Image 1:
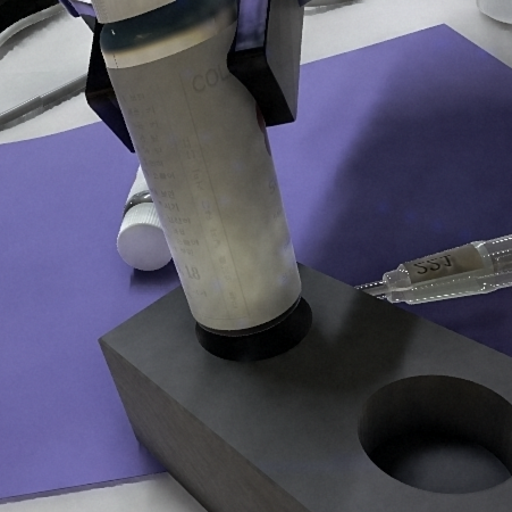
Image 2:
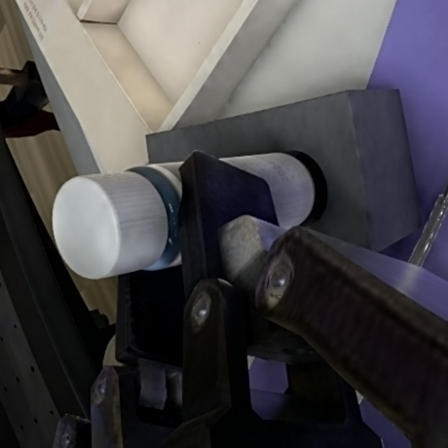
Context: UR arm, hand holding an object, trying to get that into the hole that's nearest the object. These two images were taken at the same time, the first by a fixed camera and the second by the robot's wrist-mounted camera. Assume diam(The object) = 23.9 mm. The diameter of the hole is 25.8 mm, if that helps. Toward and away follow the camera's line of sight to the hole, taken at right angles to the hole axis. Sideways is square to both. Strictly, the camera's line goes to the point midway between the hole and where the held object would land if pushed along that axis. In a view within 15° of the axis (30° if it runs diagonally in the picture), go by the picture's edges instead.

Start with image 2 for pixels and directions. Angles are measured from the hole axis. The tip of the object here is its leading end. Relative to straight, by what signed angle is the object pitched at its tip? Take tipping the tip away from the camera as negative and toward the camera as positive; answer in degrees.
-6°

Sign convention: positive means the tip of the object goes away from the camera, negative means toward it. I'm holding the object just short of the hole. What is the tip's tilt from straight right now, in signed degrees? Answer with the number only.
6
